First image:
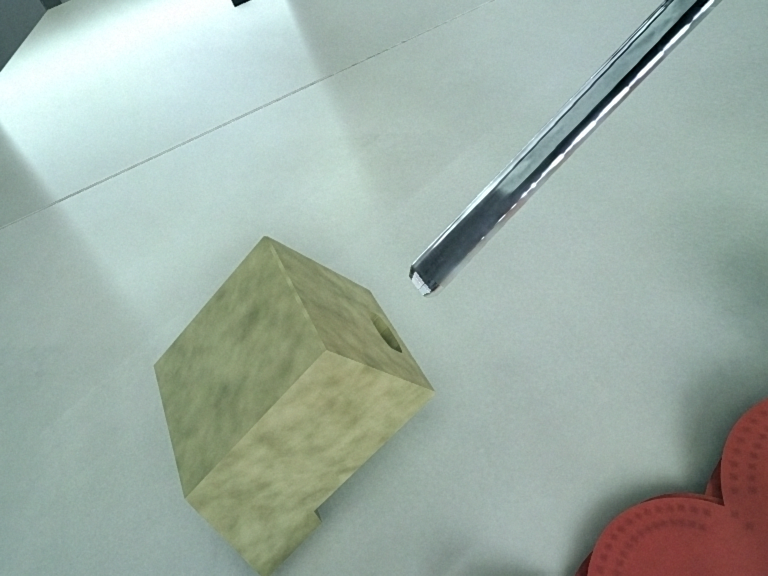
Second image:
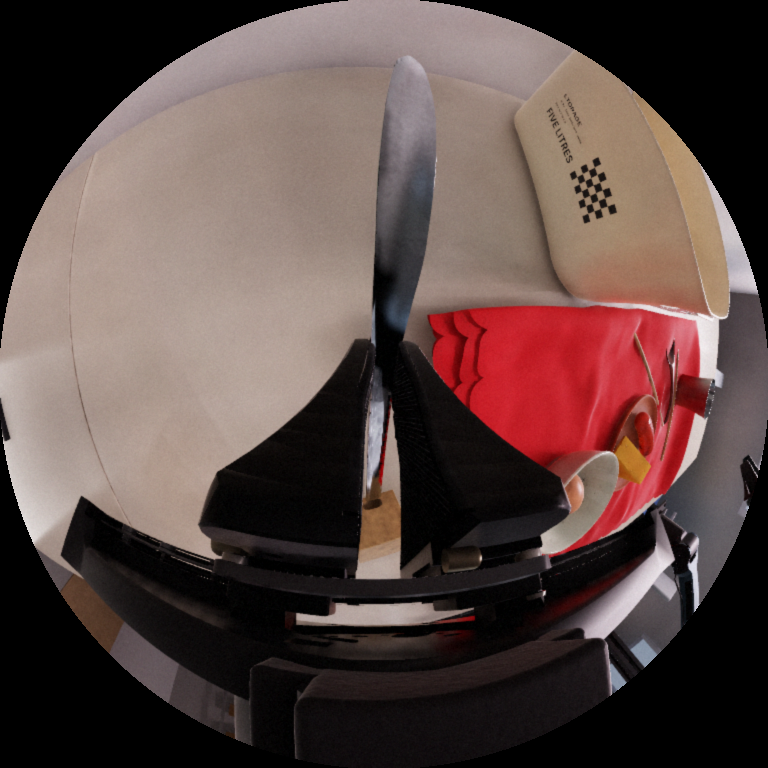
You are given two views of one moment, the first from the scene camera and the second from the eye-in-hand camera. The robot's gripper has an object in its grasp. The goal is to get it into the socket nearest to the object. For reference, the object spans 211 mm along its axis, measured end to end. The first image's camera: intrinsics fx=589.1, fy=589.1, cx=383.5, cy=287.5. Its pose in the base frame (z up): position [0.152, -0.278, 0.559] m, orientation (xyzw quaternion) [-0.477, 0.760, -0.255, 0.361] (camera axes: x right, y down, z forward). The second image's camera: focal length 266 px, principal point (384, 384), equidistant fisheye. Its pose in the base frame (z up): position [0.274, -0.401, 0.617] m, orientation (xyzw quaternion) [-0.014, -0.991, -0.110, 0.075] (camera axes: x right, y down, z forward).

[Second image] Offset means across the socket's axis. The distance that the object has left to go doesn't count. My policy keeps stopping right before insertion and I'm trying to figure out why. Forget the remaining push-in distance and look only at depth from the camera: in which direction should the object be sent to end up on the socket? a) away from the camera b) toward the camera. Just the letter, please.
a
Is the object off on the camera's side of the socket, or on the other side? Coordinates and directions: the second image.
the camera's side
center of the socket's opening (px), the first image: (384, 331)
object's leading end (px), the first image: (417, 286)
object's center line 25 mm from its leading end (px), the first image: (493, 208)
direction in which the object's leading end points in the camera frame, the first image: [-0.67, 0.70, 0.25]
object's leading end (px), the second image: (372, 498)
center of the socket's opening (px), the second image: (372, 504)
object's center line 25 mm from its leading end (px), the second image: (374, 480)
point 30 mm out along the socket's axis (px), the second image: (373, 484)
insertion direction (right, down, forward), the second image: [-0.06, 0.77, 0.64]
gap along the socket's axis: 14 mm
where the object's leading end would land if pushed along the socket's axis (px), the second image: (372, 506)
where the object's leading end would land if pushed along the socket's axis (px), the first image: (378, 326)
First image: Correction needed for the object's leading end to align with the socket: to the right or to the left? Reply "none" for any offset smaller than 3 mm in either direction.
none
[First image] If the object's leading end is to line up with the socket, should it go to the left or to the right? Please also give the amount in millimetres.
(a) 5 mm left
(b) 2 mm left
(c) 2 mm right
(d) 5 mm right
c
